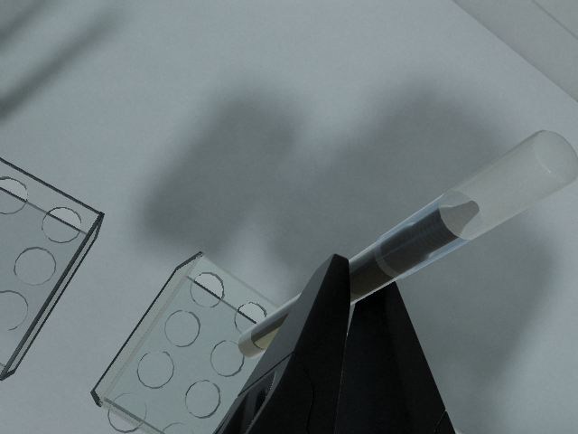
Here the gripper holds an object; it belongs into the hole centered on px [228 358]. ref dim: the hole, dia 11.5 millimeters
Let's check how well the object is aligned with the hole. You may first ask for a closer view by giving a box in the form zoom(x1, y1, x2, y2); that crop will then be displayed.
zoom(180, 270, 310, 400)
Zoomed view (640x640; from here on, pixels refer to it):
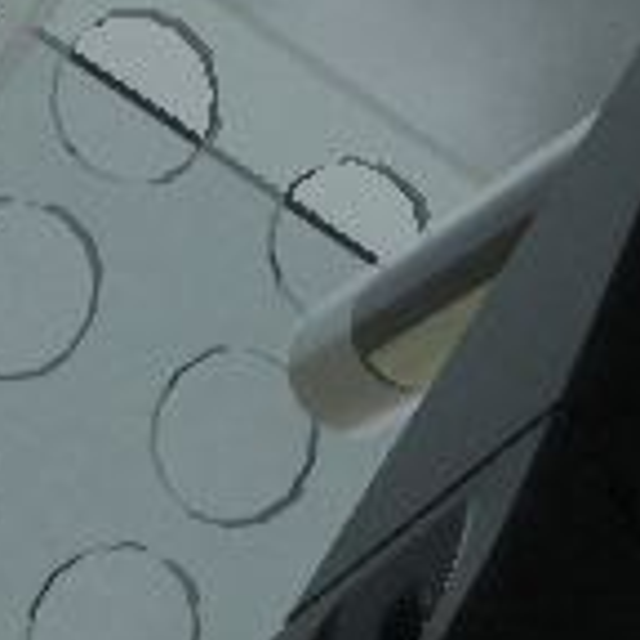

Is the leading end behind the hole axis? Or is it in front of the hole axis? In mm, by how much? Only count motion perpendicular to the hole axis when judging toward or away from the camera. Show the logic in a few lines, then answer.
Leading end at (343, 370), hole at (237, 435)
Gap along the axis ≈ 5.4 mm
Pushed straight in, it lands at (322, 370)
Its miss has a component of 81.6 px away from the viewer
Scale that way ≈ 13.78 px/mm
Offset = 81.6 / 13.78 = 5.9 mm
Answer: Behind, 5.9 mm

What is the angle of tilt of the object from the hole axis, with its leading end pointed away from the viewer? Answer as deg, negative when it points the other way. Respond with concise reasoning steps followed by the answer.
Leading end at (343, 370)
20 mm back along its center line: (459, 298)
If it were straight, that would be at (433, 369)
The difference has a component of 26.8 px away from the viewer
At about 15.08 px/mm, that's 26.8 / 15.08 = 1.8 mm
Its back end leans asin(1.8 / 20) = 5° that way, so its leading end points toward the viewer
Answer: -5

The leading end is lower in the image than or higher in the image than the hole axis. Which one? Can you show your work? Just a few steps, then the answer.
Leading end at (343, 370), hole at (237, 435)
Gap along the axis ≈ 5.4 mm
Pushed straight in, it lands at (322, 370)
Its miss has a component of 66.8 px toward the top of the picture
Scale that way ≈ 14.72 px/mm
Offset = 66.8 / 14.72 = 4.5 mm
Answer: Higher

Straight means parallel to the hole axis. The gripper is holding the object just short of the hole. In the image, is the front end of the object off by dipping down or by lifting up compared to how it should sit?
down

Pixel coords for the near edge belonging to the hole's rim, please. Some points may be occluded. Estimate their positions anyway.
(154, 432)

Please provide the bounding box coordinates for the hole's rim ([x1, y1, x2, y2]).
[155, 349, 318, 521]

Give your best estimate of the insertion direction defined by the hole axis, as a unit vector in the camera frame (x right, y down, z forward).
[-0.34, 0.21, 0.92]

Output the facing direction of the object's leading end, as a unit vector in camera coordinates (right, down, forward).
[-0.42, 0.41, 0.81]
